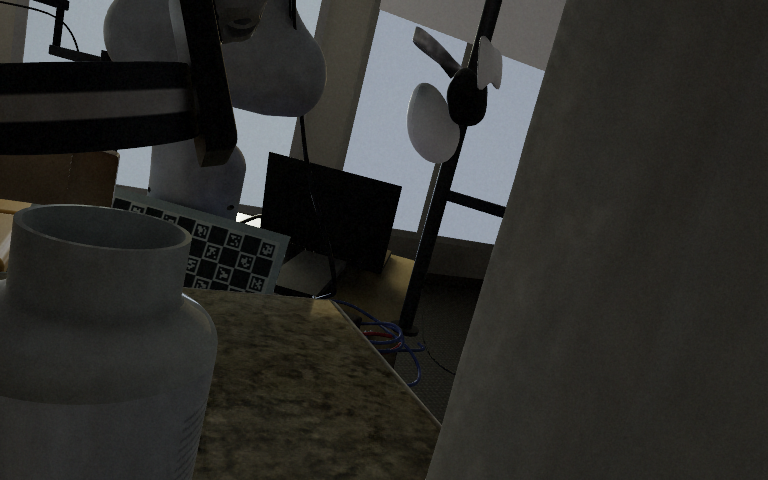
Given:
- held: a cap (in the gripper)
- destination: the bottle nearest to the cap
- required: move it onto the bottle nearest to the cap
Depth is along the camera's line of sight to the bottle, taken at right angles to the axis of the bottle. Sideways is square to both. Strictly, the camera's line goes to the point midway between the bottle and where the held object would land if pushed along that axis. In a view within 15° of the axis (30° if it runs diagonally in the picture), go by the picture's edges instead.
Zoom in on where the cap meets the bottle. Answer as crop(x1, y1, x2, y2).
crop(0, 30, 290, 320)
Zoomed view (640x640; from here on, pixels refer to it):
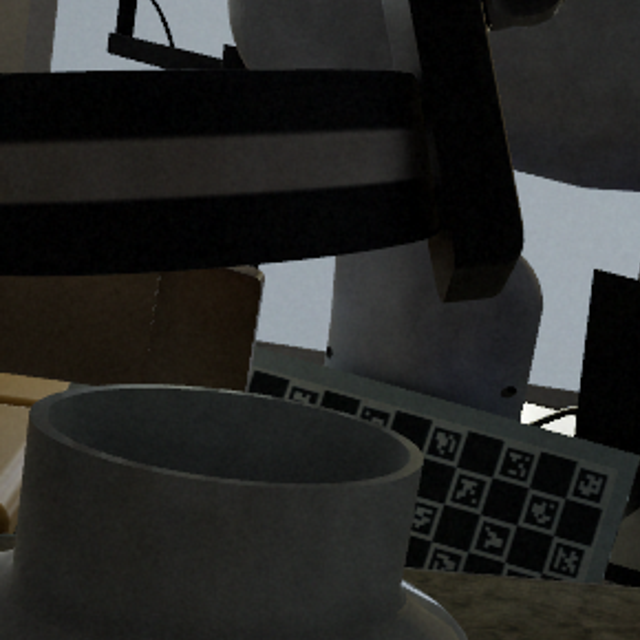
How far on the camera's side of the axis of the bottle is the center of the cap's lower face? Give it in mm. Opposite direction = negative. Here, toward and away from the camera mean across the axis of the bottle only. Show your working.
Leading end at (212, 245), bottle at (241, 432)
Gap along the axis ≈ 15.6 mm
Pushed straight on, it lands at (190, 411)
Its miss has a component of 13.9 px away from the camera
Scale that way ≈ 2.79 px/mm
Offset = 13.9 / 2.79 = 5.0 mm
So: -5.0
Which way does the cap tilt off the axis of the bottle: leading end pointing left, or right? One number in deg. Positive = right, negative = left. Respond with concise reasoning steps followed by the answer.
Leading end at (212, 245)
10 mm back along its center line: (191, 130)
If it were straight, that would be at (228, 134)
The difference has a component of 37.5 px left
At about 13.18 px/mm, that's 37.5 / 13.18 = 2.8 mm
Its rear end leans asin(2.8 / 10) = 16° that way, so its leading end points right
So: +16
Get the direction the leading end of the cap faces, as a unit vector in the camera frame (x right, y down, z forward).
[0.03, 0.95, 0.30]
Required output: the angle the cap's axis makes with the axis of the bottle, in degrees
17
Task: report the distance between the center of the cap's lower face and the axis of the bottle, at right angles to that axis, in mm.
6.6
